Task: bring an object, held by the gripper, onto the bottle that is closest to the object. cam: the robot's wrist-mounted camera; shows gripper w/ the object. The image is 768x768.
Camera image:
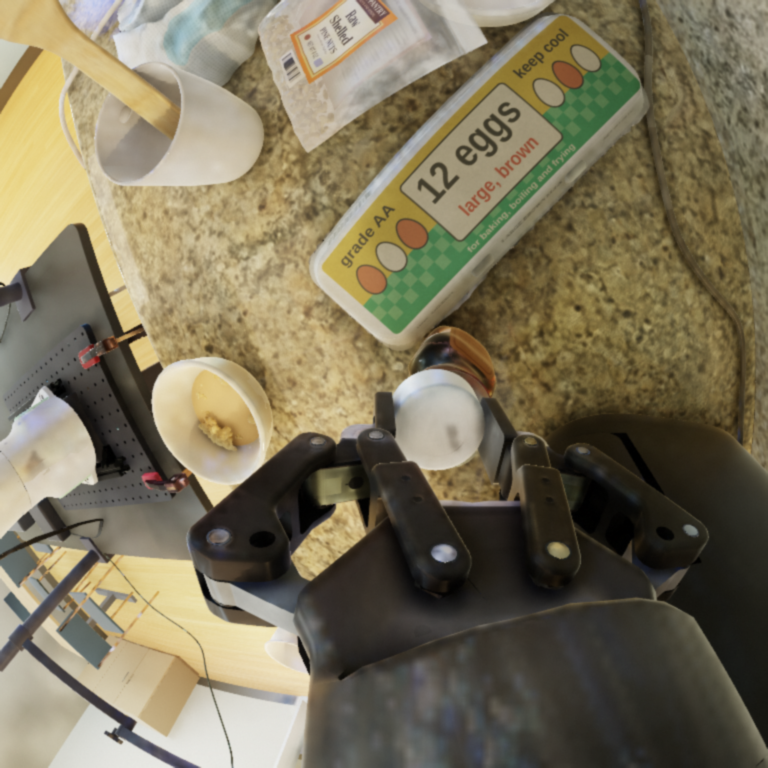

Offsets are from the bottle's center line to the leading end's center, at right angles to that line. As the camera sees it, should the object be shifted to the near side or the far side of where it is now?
the far side
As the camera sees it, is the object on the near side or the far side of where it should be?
the near side
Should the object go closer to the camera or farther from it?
Farther
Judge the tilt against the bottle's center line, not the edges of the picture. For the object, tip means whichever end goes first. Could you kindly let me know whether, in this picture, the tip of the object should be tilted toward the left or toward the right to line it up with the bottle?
The tip should be tilted toward the right.
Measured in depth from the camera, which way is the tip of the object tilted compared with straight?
Away from the camera
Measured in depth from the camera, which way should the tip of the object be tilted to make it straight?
Toward the camera
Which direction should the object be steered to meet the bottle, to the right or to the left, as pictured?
It should be steered to the right.
